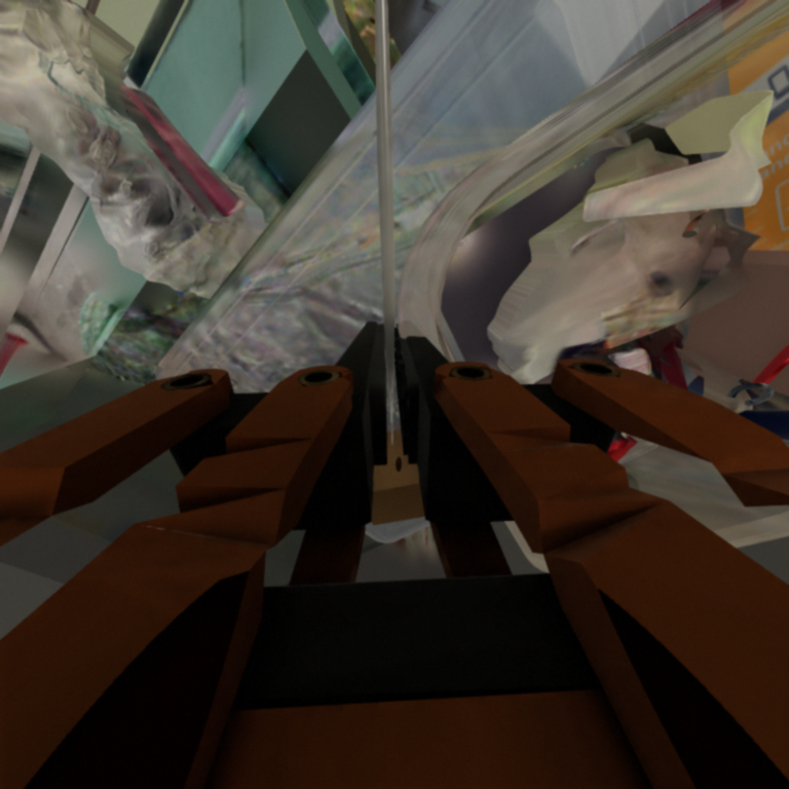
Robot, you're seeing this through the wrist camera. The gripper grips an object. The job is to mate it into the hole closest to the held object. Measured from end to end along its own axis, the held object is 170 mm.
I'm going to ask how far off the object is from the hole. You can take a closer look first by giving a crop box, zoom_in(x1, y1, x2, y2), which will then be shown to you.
zoom_in(340, 380, 450, 490)
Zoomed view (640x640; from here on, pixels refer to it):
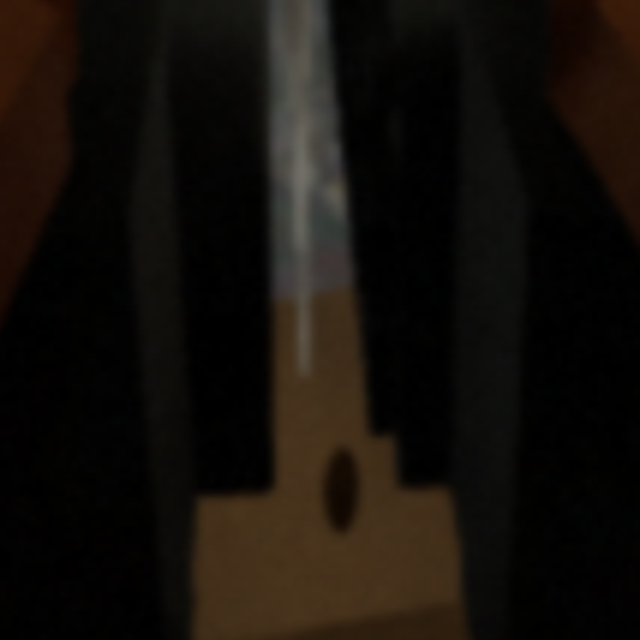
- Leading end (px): (305, 379)
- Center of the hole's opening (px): (341, 489)
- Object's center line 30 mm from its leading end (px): (298, 117)
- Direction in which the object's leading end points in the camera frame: [0.01, 0.82, 0.57]
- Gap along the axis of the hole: 15.2 mm
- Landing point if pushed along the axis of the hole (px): (339, 468)
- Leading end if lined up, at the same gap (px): (306, 400)
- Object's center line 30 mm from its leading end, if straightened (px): (219, 158)
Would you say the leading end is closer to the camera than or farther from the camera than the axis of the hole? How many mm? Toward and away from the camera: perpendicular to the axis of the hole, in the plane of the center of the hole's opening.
Farther, 2.3 mm
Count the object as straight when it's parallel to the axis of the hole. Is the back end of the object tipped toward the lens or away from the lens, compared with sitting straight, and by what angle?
Away from the lens, 4°
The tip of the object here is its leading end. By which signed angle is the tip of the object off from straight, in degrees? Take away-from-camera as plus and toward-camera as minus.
-4°
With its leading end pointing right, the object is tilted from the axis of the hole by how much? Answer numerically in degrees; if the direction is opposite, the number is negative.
-14
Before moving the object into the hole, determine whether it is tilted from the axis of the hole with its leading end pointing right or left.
Left
